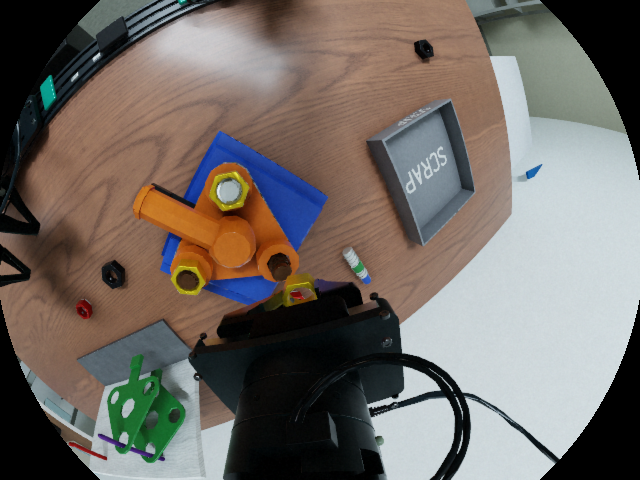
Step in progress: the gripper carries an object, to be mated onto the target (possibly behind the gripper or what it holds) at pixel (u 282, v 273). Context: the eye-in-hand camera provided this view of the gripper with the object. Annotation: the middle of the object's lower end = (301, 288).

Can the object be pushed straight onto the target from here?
Not yet. Tilt the object's rear end 15 degrees right and 7 degrees to the far side, pivoting on its leading end. Move the object 8.6 mm left and 5.8 mm to the near side. Then push it straight on.
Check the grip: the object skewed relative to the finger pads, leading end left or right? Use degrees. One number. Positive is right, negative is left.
0
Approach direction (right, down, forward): [-0.36, -0.34, 0.87]
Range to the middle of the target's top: 21.3 cm
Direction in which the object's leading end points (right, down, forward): [-0.09, -0.34, 0.94]
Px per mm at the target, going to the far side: 0.9
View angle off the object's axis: 32 degrees
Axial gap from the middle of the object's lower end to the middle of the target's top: 26.5 mm
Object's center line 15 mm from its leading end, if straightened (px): (306, 298)
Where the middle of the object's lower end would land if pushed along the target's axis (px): (293, 274)
